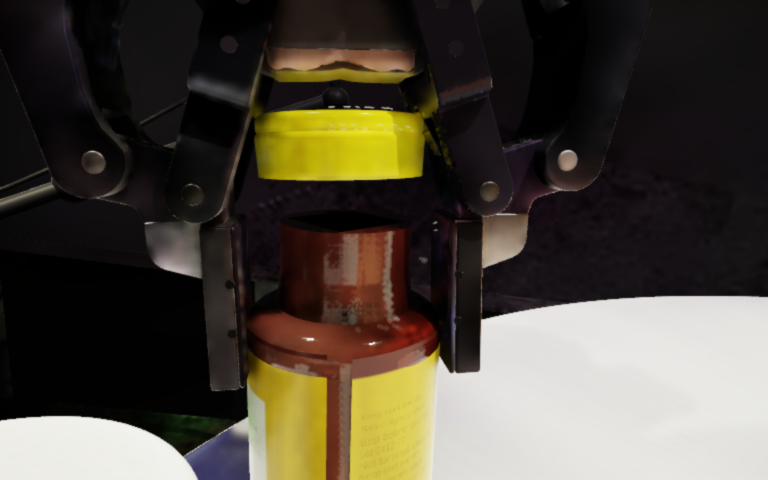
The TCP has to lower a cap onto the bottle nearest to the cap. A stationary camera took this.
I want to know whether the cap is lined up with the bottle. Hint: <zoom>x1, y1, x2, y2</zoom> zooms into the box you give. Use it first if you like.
<zoom>180, 40, 470, 330</zoom>
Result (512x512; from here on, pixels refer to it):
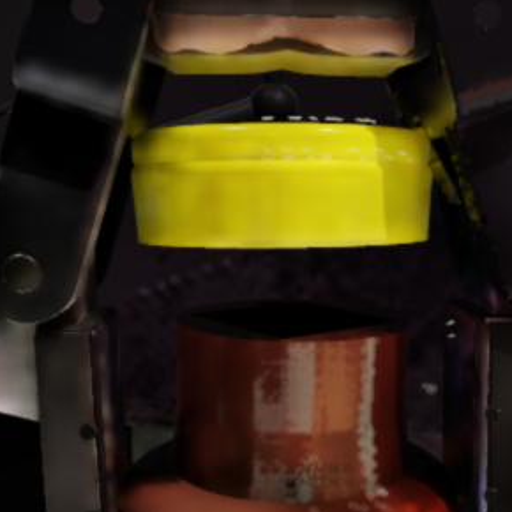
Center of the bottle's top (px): x=293, y=317
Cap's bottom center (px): x=285, y=239
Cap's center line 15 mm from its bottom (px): x=282, y=127
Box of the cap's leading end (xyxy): [139, 233, 427, 247]
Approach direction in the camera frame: [-0.03, 0.98, 0.22]
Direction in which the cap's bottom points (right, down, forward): [0.01, 0.98, 0.18]
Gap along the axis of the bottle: 10.8 mm
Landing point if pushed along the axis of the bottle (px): x=284, y=316
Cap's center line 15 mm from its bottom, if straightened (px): x=286, y=127
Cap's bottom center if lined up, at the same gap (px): x=294, y=240
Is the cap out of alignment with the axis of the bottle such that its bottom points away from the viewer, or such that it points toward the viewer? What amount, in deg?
Toward, 2°
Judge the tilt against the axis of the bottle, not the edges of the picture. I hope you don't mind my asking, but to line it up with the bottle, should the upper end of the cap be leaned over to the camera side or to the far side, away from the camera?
Camera side
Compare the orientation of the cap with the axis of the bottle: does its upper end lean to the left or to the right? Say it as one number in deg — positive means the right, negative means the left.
-2
